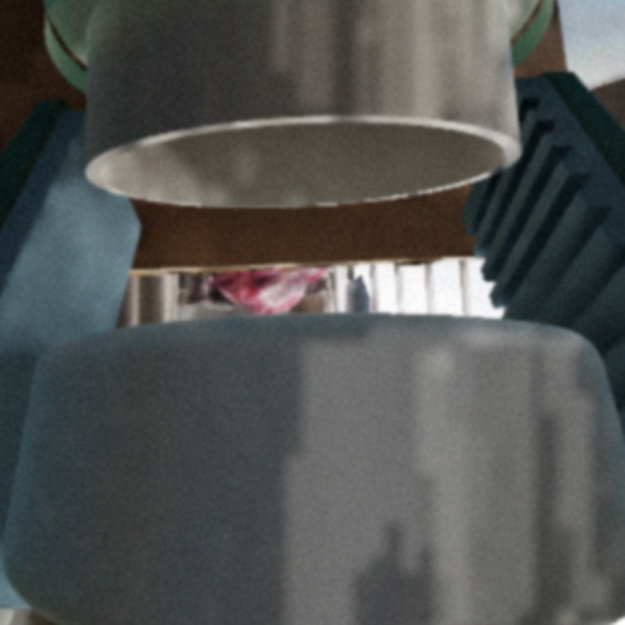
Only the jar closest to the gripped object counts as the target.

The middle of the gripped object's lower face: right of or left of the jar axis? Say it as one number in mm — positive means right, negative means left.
0.2
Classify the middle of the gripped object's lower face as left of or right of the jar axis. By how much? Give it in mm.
right, 0.2 mm
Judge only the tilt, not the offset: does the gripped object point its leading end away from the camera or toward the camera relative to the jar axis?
away
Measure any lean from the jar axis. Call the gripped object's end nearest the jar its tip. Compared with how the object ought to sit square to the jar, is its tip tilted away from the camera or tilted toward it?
Away from the camera
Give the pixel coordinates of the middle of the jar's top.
[298, 181]
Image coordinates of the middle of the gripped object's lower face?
[307, 355]
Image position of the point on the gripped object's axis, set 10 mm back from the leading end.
[312, 464]
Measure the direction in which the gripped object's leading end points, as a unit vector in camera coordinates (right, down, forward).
[-0.01, -0.92, 0.39]
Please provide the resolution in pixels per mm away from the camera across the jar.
1.7
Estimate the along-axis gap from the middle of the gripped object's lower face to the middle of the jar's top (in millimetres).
18.5 mm
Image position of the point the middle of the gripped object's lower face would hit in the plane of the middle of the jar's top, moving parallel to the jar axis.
[300, 181]
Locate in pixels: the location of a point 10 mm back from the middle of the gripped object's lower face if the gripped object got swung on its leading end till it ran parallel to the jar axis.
[312, 456]
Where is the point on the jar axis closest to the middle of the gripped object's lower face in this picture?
[306, 356]
